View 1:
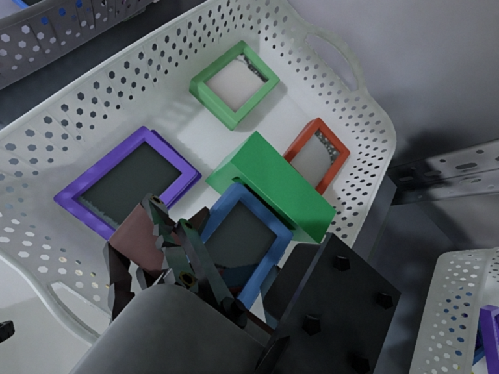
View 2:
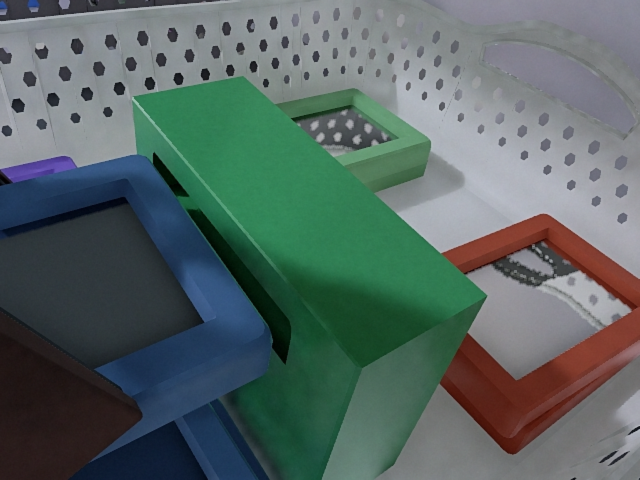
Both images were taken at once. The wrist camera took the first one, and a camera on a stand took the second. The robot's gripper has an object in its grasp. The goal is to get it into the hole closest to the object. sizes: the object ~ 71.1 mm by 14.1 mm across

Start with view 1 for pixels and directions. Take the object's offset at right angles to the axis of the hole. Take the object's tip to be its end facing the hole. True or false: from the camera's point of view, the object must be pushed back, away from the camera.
True
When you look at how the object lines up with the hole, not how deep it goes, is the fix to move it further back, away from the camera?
Yes
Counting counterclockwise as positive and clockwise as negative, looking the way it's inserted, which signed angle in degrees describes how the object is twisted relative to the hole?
-2°
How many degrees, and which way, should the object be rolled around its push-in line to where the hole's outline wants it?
2° counterclockwise.
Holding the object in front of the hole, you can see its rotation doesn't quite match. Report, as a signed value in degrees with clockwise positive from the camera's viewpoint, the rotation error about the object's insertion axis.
+2 degrees
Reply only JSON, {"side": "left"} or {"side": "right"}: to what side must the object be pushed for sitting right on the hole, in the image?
{"side": "left"}
